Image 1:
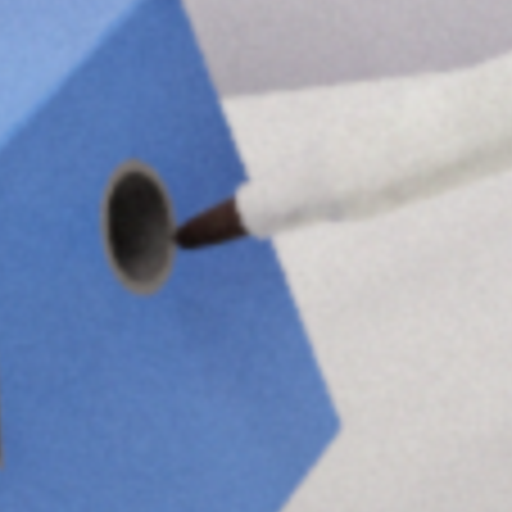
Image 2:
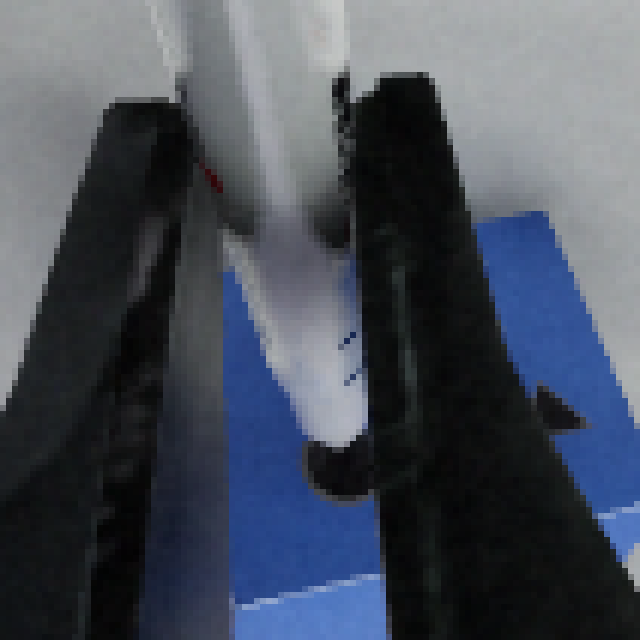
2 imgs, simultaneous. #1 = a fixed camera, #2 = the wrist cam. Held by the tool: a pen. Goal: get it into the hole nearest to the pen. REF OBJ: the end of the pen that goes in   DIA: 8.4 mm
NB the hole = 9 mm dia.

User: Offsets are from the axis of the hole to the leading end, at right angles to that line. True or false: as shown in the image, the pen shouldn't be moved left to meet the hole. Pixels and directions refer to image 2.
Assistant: True
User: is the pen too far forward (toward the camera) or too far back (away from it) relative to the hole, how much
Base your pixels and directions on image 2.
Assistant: too far back, 1.3 mm
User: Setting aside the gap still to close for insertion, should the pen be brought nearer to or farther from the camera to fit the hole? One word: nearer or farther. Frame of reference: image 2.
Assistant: nearer
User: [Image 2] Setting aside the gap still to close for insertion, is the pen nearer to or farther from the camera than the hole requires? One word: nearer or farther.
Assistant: farther
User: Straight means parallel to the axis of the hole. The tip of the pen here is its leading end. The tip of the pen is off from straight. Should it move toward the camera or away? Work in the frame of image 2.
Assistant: toward
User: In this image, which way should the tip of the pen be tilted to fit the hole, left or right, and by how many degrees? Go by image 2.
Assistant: Left, 6 degrees
